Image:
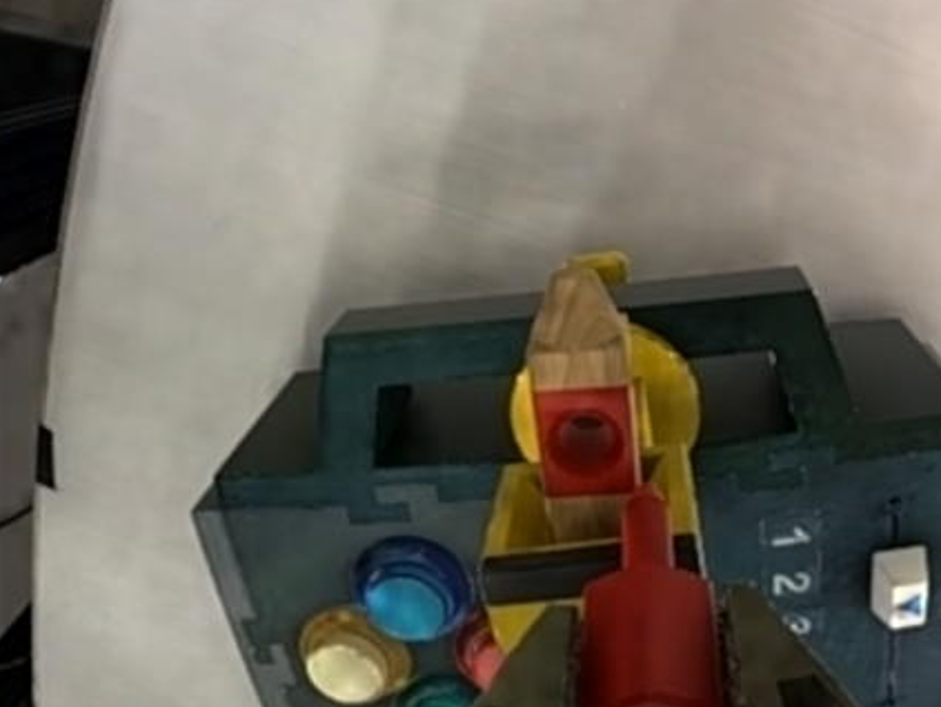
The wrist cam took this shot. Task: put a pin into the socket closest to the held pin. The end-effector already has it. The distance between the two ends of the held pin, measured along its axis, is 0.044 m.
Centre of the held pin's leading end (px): [645, 488]
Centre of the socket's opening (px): [585, 444]
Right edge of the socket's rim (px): [621, 445]
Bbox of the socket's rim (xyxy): [550, 412, 620, 474]
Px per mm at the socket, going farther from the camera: 5.4
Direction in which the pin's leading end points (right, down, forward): [-0.03, -0.50, 0.87]
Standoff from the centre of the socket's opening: 10.7 mm
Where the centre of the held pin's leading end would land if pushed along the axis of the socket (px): [644, 456]
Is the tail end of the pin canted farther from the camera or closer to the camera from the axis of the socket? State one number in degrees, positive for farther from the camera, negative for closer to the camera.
14.8
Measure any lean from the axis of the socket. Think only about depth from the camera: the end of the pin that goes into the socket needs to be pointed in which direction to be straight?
Away from the camera
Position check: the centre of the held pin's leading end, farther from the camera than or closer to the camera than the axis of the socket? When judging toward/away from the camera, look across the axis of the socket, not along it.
Farther
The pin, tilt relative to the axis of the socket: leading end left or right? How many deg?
0.6° left
